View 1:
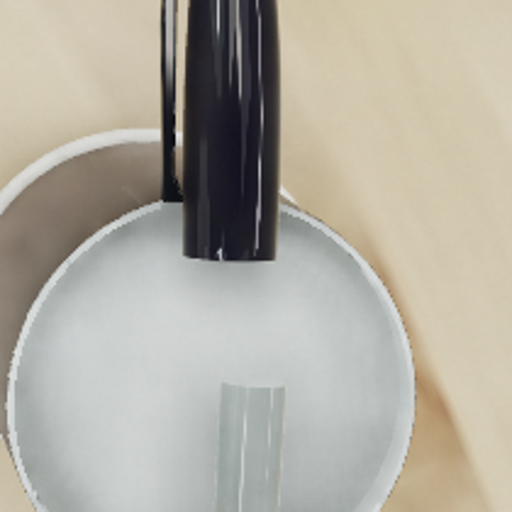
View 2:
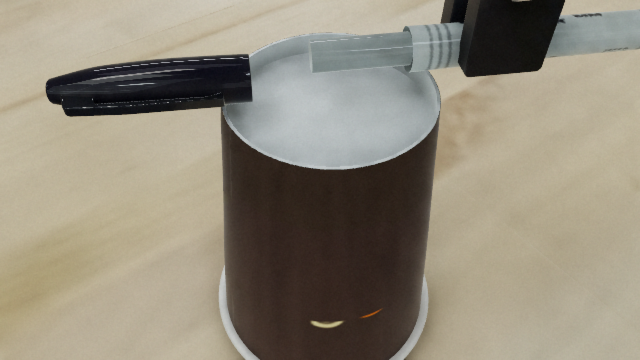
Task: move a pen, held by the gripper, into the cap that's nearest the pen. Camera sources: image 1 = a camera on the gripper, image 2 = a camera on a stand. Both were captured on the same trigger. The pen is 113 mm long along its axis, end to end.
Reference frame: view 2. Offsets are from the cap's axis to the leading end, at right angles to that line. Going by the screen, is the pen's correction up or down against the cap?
The correction is down on the screen.
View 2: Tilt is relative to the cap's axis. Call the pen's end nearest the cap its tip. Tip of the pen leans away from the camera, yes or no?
Yes
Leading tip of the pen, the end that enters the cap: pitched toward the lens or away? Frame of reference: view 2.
Away
